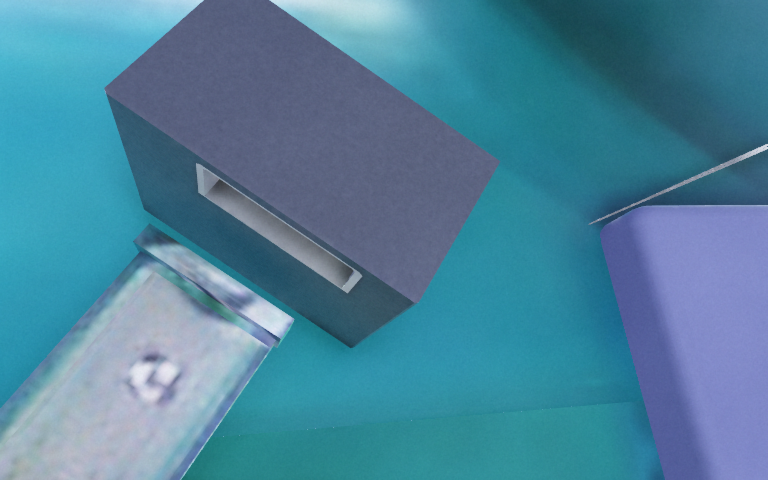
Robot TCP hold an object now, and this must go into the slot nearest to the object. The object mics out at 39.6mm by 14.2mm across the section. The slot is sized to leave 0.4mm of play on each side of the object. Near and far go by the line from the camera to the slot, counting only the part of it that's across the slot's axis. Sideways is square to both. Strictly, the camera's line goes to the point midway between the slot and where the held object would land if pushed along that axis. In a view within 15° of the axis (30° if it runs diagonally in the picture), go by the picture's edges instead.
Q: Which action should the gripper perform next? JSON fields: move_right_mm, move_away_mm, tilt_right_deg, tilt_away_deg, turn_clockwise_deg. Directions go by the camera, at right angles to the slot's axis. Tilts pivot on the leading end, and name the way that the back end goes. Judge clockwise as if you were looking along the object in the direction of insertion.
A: {"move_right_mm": 3.0, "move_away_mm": -11.2, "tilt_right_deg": 0, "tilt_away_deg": -1, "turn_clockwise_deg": 1}
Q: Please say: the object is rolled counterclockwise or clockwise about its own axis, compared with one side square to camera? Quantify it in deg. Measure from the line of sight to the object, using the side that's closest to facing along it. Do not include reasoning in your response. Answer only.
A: 10.6 degrees counterclockwise
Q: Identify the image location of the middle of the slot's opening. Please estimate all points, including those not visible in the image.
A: [276, 231]
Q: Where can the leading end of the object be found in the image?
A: [223, 278]
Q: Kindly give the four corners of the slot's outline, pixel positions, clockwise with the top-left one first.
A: [202, 167], [355, 271], [341, 288], [204, 195]
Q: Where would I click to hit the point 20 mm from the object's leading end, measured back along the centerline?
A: [167, 349]
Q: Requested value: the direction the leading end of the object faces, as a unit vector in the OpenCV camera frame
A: [0.50, -0.76, 0.41]
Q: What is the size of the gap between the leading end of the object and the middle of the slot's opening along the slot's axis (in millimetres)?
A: 13.6
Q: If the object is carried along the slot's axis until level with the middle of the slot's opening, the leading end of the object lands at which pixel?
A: [257, 235]
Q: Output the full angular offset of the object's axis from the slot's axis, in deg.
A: 1.1
